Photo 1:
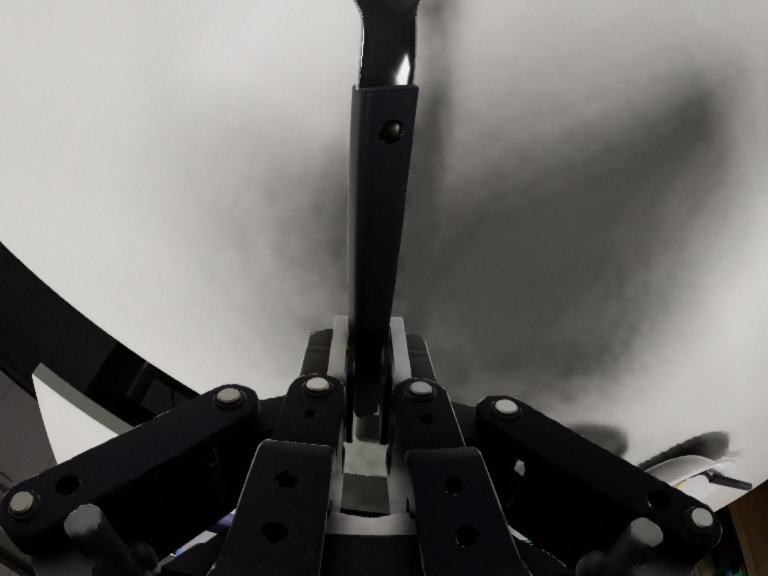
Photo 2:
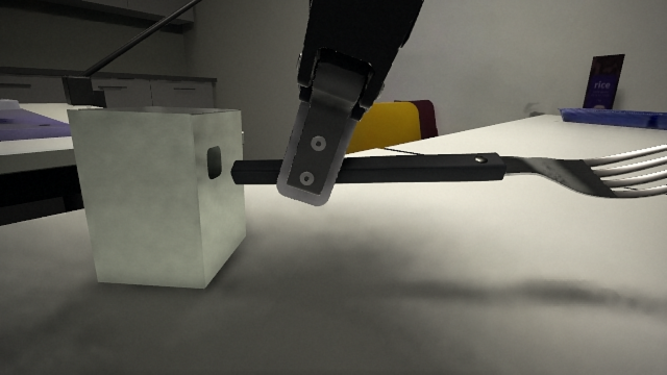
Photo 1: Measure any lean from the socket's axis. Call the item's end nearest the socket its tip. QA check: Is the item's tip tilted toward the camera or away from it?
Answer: The tip is tilted 4° away from the camera.
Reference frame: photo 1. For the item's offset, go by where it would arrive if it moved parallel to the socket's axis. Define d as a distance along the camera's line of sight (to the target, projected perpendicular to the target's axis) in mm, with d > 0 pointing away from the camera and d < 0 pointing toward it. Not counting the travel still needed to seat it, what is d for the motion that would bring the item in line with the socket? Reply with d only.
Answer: -5.1
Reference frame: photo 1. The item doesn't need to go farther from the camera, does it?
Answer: No, it doesn't.
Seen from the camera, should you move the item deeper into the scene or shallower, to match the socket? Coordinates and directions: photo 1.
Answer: Shallower
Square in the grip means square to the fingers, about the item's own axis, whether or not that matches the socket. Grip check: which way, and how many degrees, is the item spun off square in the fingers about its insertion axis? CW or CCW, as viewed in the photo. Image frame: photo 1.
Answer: CCW 23°
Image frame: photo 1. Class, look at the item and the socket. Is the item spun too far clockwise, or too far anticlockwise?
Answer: anticlockwise
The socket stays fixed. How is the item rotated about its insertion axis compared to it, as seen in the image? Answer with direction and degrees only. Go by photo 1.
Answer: counterclockwise 29 degrees
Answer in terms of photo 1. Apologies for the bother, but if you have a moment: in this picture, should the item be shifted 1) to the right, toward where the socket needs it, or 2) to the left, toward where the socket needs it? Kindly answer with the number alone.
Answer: 1
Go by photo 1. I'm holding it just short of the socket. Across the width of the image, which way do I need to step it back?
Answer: To the right.
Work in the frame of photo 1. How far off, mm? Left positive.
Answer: 4.6 mm
